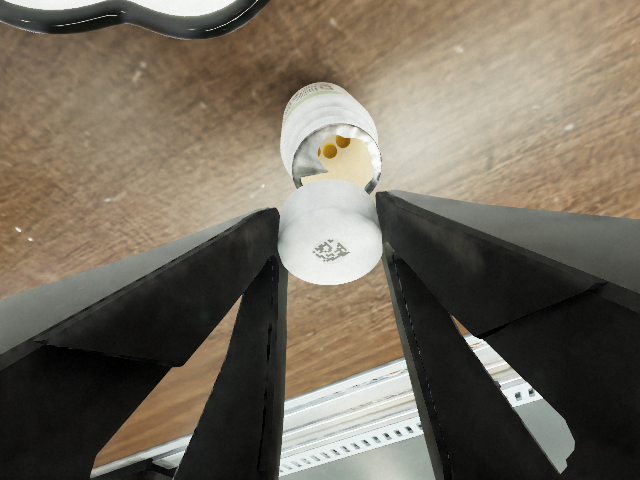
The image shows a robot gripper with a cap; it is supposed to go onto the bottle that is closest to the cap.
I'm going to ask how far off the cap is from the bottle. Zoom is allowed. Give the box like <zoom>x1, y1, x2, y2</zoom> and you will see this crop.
<zoom>200, 100, 440, 340</zoom>
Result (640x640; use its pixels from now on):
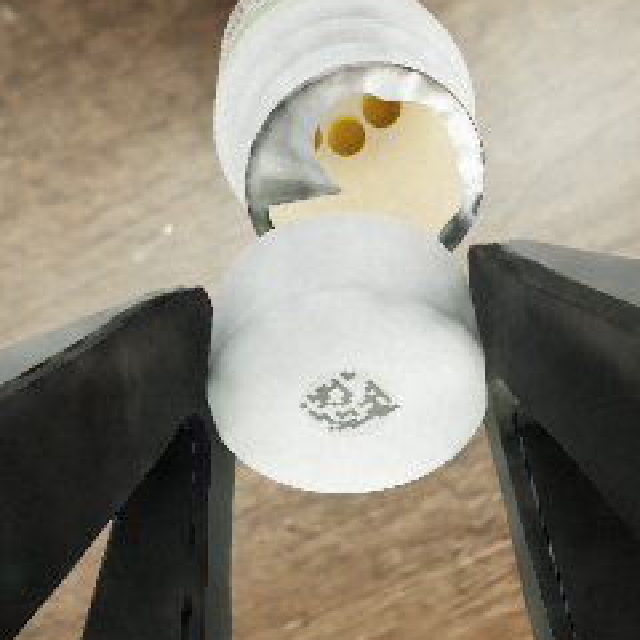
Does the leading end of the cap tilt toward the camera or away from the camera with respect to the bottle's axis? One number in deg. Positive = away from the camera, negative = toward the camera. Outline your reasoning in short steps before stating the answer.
Leading end at x=343, y=322
10 mm back along its center line: x=347, y=391
If it were straight, that would be at x=355, y=380
The difference has a component of 9.1 px away from the camera
At about 8.99 px/mm, that's 9.1 / 8.99 = 1.0 mm
Its rear end leans asin(1.0 / 10) = 6° that way, so its leading end points toward the camera
Final answer: -6
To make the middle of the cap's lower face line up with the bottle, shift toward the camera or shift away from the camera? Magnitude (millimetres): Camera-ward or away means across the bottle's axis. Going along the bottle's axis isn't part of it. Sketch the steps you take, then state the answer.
Leading end at x=343, y=322, bottle at x=366, y=190
Gap along the axis ≈ 2.3 mm
Pushed straight on, it lands at x=340, y=311
Its miss has a component of 109.7 px away from the camera
Scale that way ≈ 9.22 px/mm
Offset = 109.7 / 9.22 = 11.9 mm
Final answer: 11.9 mm toward
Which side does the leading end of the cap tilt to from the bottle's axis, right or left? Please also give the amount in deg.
5° right
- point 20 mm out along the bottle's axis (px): x=402, y=294
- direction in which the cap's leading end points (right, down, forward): [-0.02, -0.66, 0.75]
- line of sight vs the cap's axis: 38°
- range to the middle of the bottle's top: 7.4 cm
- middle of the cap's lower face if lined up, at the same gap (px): x=369, y=199
